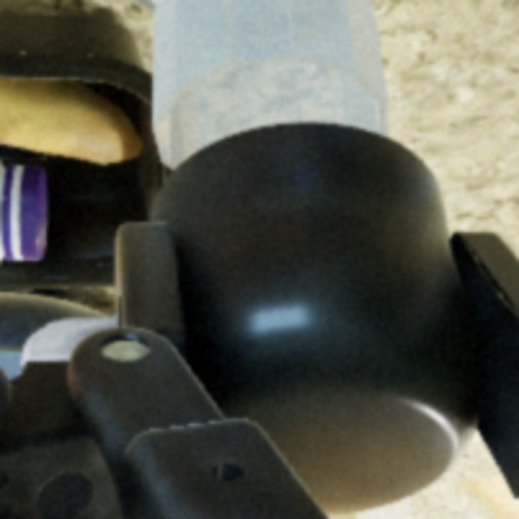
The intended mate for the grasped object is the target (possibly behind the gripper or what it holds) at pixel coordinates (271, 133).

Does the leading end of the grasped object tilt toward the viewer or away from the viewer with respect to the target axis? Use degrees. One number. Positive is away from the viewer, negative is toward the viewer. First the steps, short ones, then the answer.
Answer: If it were straight, the grasped object would be seen about 56° from end-on
It's seen about 52° from end-on
Its rear end leans 56 - 52 = 4° toward the viewer, so its leading end points away from the viewer
=> 4
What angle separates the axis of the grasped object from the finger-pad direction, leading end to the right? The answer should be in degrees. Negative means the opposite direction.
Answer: 2
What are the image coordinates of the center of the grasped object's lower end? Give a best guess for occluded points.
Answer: (295, 220)
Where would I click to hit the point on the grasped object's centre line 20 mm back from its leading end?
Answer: (305, 326)
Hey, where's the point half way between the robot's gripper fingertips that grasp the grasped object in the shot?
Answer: (301, 282)
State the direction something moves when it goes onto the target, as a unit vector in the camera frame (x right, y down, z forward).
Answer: [0.02, -0.79, 0.62]
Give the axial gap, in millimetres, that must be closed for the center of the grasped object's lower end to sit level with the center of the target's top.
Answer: 18.2 mm
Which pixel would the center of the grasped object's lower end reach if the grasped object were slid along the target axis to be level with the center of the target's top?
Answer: (288, 131)
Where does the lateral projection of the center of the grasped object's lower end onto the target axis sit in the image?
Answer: (277, 222)
